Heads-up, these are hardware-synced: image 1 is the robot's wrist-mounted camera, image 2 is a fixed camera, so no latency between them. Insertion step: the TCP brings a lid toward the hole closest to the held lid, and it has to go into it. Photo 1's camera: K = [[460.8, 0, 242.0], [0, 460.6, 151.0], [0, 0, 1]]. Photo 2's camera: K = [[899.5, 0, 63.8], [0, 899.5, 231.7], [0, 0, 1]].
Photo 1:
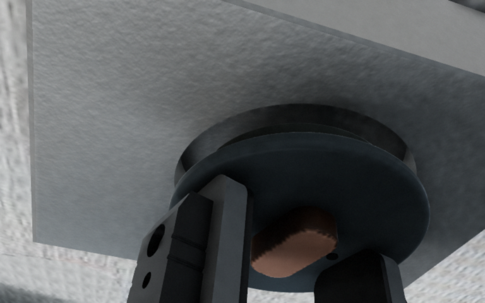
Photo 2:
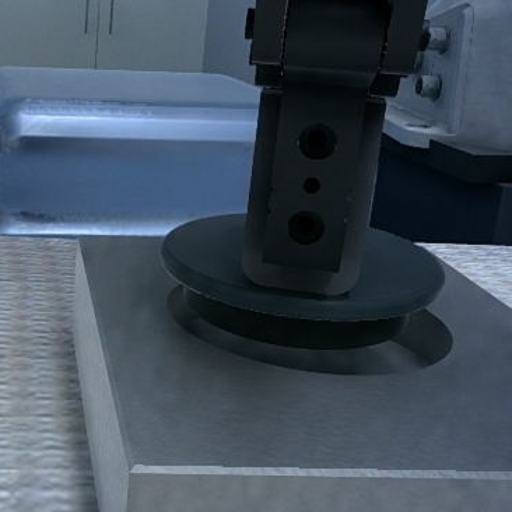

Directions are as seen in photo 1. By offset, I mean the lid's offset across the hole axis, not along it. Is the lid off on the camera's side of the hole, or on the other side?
the camera's side
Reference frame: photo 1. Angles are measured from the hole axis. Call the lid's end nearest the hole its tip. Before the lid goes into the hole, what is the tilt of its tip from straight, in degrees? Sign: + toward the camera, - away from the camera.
-1.6°
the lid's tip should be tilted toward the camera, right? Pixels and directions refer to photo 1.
yes
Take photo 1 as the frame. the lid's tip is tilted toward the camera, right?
no
